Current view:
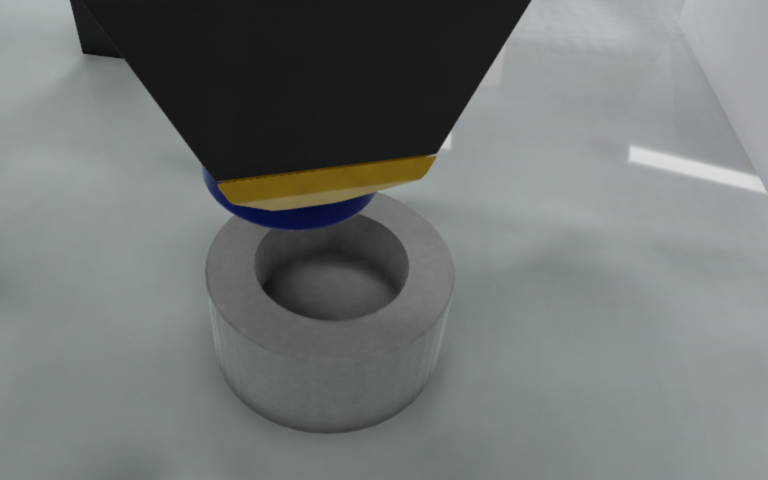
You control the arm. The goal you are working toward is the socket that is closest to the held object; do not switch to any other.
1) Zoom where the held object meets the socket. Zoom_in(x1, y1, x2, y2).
zoom_in(100, 20, 530, 450)
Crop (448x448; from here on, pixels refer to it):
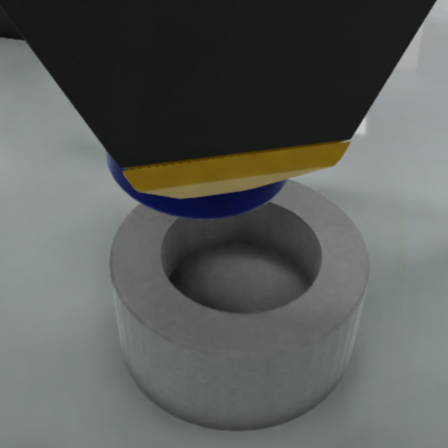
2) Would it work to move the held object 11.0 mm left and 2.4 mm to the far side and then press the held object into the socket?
Not yet. That move goes the wrong way. Swing the held object's upper end 2.5 deg left, pivoting on its leading end. Move the held object 11.0 mm right and 2.4 mm to the far side. Then guide it straight in.
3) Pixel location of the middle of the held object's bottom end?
(200, 161)
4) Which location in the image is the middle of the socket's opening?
(242, 250)
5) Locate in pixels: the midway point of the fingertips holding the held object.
(202, 117)
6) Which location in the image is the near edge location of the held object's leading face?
(197, 223)
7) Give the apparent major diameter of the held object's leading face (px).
181
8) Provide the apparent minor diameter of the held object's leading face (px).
115
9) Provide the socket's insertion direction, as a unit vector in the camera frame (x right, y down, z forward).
[-0.09, 0.72, 0.69]
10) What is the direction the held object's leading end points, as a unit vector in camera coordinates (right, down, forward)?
[-0.13, 0.71, 0.69]
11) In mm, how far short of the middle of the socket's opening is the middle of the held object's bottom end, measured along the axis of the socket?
33.0 mm
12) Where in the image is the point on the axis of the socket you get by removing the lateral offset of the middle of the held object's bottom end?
(246, 156)
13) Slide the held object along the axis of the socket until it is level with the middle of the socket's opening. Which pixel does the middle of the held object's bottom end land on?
(201, 256)
